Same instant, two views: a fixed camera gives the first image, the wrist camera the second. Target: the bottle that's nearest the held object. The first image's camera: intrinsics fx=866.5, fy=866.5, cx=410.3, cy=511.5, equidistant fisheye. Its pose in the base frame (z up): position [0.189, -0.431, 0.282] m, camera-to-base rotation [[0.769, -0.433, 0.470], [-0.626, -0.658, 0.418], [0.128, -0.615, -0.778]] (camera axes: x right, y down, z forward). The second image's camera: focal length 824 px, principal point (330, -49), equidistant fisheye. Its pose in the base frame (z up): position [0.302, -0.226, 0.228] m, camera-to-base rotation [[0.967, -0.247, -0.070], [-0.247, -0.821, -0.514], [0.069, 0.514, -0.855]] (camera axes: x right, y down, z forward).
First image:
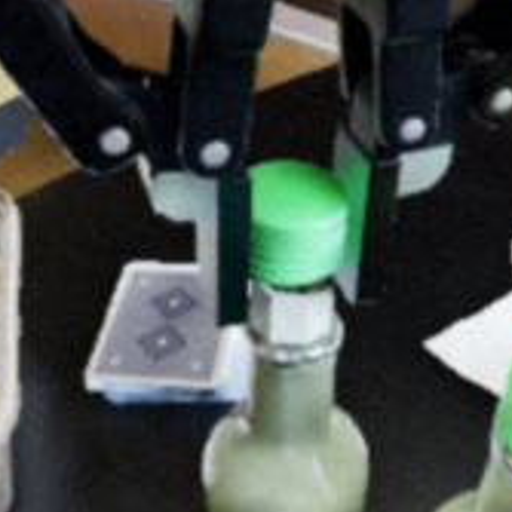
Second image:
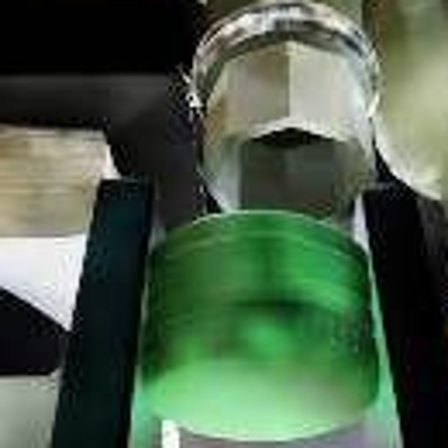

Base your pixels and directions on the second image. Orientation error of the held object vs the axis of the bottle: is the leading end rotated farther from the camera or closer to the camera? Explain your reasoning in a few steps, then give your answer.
If it were straight, the held object would be seen about 53° from end-on
It's seen about 58° from end-on
Its rear end leans 58 - 53 = 5° farther from the camera, so its leading end points closer to the camera
Answer: closer
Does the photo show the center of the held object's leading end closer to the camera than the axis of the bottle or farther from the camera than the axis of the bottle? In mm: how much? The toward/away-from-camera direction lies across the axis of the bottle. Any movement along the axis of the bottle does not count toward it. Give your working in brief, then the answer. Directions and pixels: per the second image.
The second image: leading end at (258, 267), bottle at (290, 180)
The first image: leading end at (284, 252), bottle at (294, 272)
Let g be the gap along the axis, d the offset away from the second image's camera, and s the offset to the right in the second image
s ≈ -4.0 mm
In the second image it looks 9.9 mm out along the axis: 0.73 g + 0.68 d + 0.02 s = 9.9
In the first image it looks 4.3 mm out along the axis: 0.81 g - 0.56 d + 0.19 s = 4.3
Solving: g = 9.4 mm, d = 4.6 mm
Answer: farther, 4.6 mm
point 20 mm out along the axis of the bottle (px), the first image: (298, 199)
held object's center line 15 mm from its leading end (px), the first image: (288, 198)
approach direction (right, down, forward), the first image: [-0.13, 0.62, 0.78]
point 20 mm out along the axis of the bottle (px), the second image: (297, 320)
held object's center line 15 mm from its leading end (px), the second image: (259, 385)
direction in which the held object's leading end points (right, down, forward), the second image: [-0.06, -0.59, 0.81]
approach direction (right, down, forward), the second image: [-0.07, -0.51, 0.85]
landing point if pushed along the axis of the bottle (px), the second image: (257, 205)
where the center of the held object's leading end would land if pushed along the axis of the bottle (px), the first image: (283, 286)
